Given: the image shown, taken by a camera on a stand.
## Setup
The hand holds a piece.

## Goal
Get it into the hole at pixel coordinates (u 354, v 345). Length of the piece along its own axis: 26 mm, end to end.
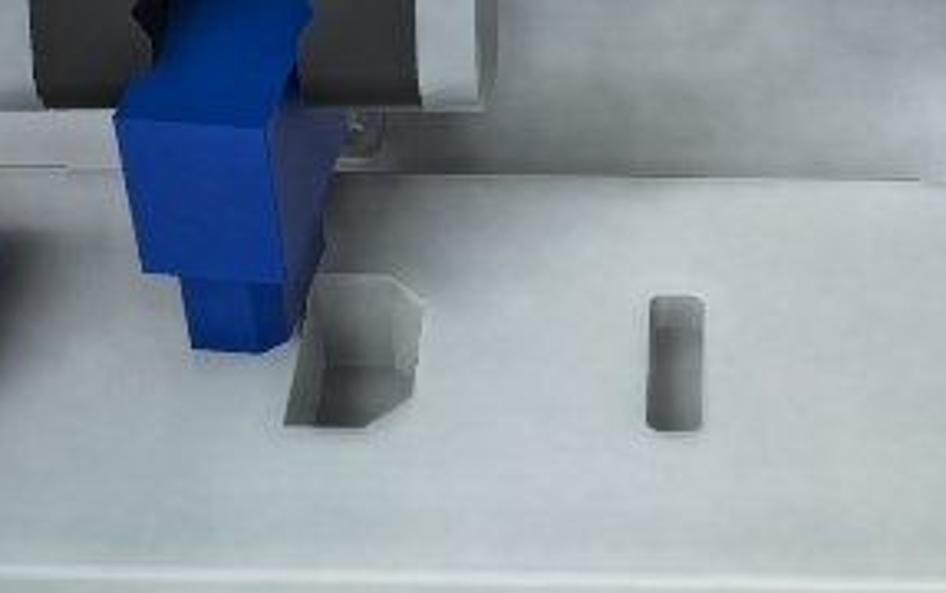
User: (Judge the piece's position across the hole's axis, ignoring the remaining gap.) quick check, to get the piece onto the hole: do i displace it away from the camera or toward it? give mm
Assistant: toward the camera, 8.3 mm

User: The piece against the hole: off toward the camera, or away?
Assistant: away

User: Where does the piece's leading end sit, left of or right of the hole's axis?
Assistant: left

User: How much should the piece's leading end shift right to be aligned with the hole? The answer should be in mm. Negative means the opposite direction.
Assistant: +7.1
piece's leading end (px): (263, 288)
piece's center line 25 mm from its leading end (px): (228, 56)
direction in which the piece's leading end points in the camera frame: [0.00, 0.79, 0.61]

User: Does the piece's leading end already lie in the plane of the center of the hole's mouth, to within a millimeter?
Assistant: yes
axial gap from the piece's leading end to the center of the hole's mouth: 0.4 mm
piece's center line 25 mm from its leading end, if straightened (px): (232, 58)
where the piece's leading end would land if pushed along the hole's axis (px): (263, 292)
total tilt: 1.1 degrees
